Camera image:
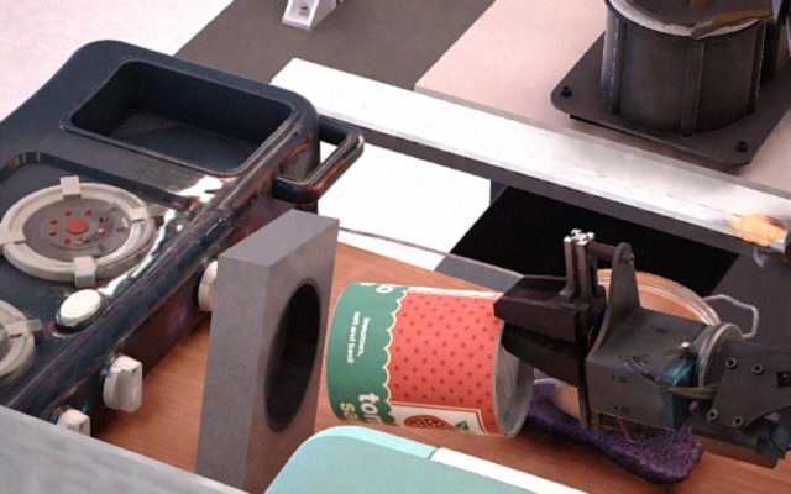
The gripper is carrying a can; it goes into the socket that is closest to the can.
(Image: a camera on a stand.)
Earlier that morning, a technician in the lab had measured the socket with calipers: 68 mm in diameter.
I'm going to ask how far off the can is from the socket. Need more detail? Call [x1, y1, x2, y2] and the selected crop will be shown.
[150, 54, 590, 494]
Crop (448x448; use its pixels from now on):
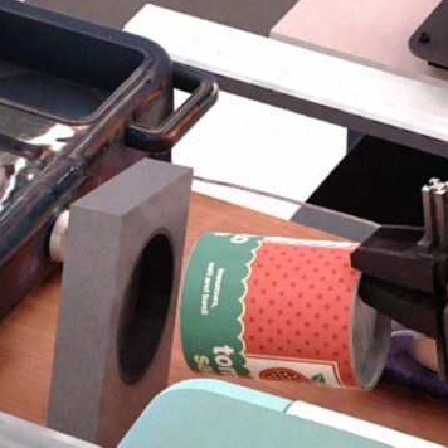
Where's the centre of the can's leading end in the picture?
(202, 302)
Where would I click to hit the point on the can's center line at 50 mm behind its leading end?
(307, 311)
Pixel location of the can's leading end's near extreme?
(179, 297)
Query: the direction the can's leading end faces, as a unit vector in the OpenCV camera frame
[-0.95, -0.07, 0.31]
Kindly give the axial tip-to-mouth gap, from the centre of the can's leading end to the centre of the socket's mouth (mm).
26 mm
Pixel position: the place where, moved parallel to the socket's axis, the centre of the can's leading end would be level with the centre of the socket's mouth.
(149, 290)
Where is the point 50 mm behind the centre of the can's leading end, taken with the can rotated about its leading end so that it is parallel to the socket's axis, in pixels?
(306, 326)
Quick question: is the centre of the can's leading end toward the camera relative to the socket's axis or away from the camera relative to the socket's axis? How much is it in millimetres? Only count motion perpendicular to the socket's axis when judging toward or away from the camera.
toward, 1 mm
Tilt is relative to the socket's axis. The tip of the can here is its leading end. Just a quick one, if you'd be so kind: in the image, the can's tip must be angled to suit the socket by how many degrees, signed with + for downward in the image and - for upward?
-7°
